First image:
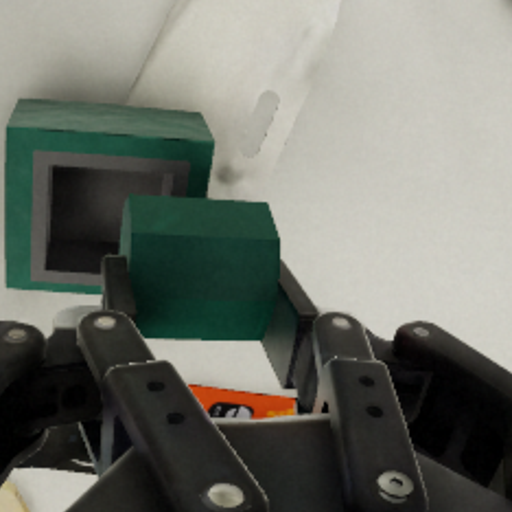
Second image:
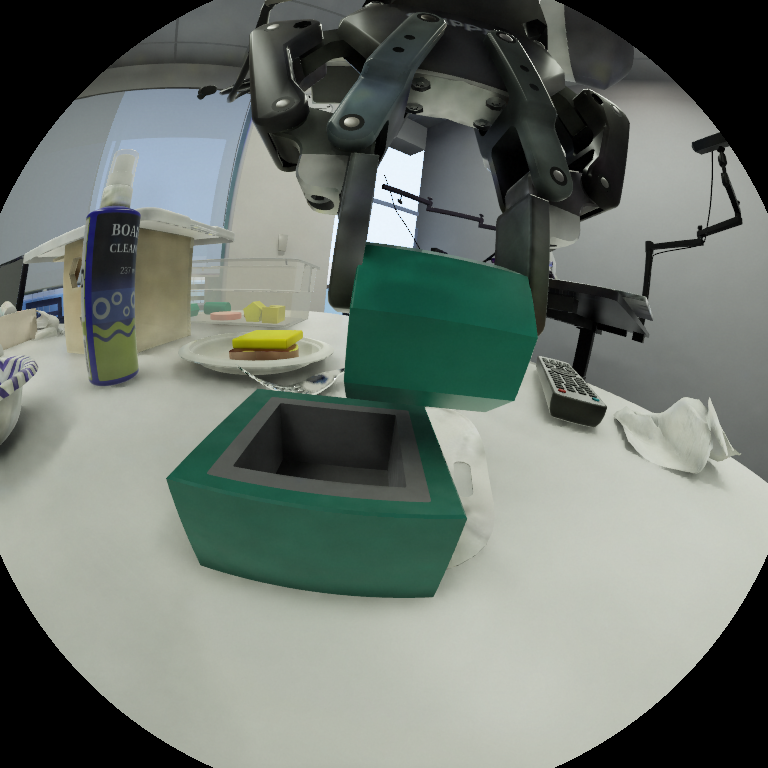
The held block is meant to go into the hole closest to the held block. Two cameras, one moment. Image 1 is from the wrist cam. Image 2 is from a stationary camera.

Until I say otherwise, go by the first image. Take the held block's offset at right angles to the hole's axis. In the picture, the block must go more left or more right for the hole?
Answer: More left

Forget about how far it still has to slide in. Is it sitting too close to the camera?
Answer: Yes

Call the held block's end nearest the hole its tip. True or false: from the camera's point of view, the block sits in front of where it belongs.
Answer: True

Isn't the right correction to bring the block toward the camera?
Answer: No

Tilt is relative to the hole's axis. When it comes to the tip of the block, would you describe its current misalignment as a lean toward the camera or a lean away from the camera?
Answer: Toward
